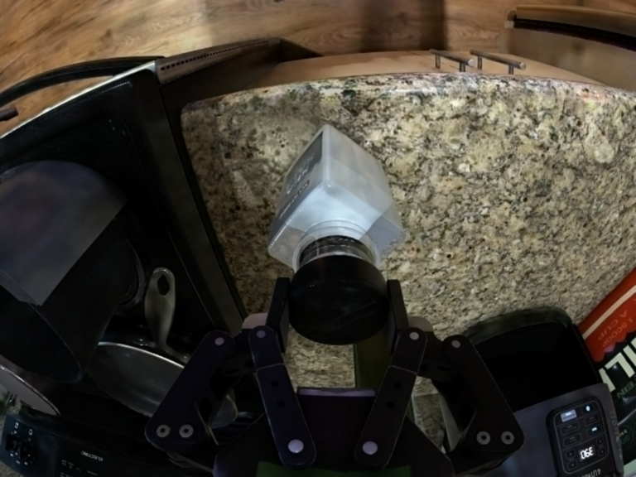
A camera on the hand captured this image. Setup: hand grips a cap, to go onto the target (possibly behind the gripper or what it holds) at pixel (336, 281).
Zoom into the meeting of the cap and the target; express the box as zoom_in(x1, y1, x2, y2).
zoom_in(240, 190, 410, 360)
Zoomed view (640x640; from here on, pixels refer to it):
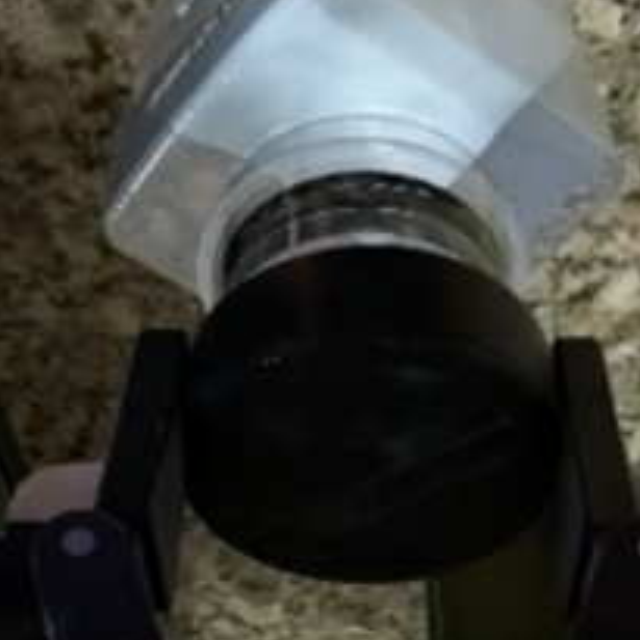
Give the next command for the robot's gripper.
Move the cap 3 mm to the far side. Then push it straight on.
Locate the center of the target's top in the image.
(364, 344)
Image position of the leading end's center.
(369, 380)
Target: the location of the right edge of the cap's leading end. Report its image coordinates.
(551, 375)
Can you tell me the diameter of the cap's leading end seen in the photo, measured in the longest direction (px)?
363 px
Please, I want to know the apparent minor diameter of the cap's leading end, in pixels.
250 px
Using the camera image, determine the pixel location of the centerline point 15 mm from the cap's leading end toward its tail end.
(370, 456)
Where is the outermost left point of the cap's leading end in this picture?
(189, 382)
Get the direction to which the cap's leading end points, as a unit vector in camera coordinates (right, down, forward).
[0.04, -0.60, 0.80]
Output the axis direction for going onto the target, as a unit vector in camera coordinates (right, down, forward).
[0.02, -0.59, 0.80]
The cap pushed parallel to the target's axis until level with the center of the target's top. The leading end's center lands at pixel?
(368, 330)
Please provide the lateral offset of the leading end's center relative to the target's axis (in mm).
3 mm
